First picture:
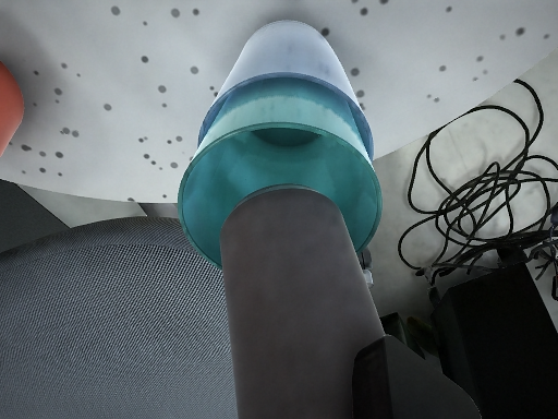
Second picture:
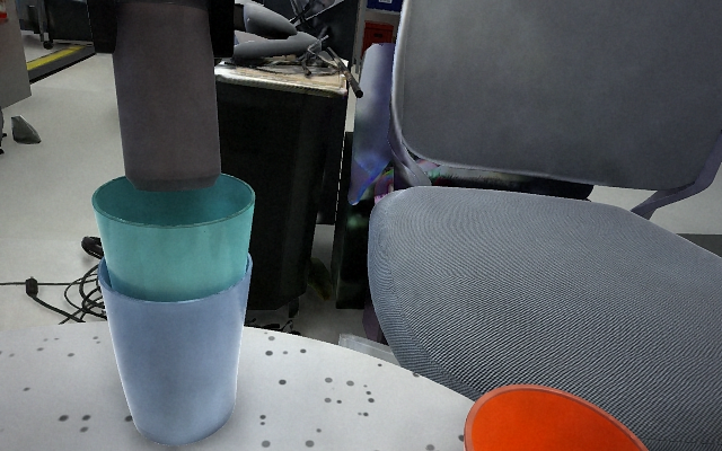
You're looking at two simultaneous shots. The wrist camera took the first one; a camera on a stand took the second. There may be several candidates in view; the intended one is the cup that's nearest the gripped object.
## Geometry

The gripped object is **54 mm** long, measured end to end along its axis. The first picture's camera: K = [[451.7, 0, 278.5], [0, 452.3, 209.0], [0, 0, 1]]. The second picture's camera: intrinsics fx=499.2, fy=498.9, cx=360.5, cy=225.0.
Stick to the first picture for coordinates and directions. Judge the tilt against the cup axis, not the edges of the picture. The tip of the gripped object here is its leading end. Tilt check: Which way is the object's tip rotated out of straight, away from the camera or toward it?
The tip is rotated 9° toward the camera.
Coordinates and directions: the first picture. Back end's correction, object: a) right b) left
b
